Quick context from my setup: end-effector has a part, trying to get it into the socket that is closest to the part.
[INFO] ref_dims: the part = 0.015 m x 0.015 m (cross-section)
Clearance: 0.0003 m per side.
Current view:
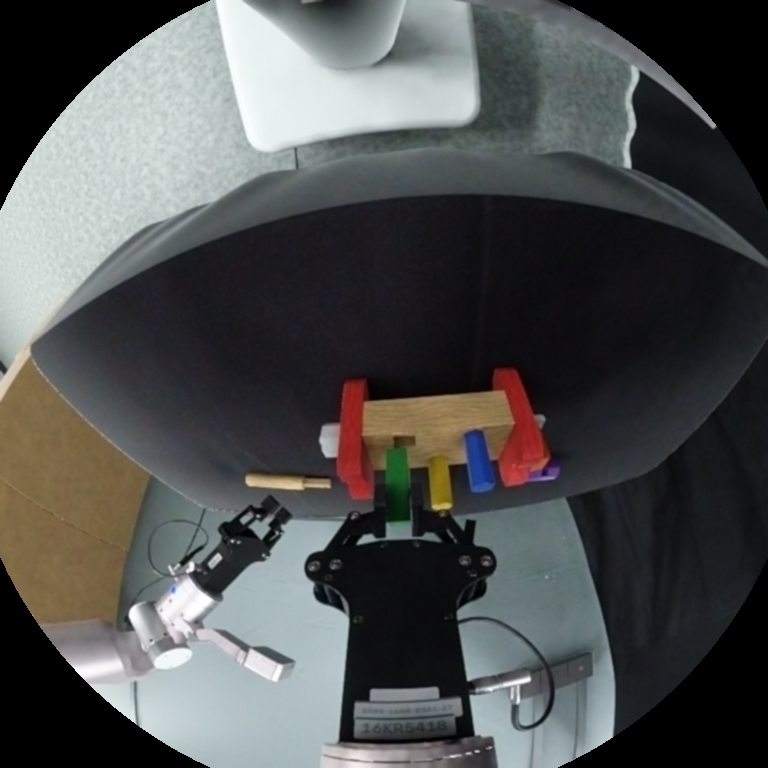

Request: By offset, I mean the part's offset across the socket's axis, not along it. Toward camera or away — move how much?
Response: 6.7 mm toward the camera.
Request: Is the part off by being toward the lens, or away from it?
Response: Away from the lens, 6.7 mm.
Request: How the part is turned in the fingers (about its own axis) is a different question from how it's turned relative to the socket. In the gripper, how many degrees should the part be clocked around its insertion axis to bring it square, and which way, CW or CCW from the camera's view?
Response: 9° CW
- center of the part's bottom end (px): (397, 451)
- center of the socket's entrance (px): (404, 441)
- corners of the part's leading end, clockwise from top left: (385, 448), (406, 446), (408, 455), (389, 457)
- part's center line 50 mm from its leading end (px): (399, 518)
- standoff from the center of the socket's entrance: 4.3 mm
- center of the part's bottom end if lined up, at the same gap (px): (405, 447)
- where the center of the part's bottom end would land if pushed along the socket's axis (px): (397, 446)
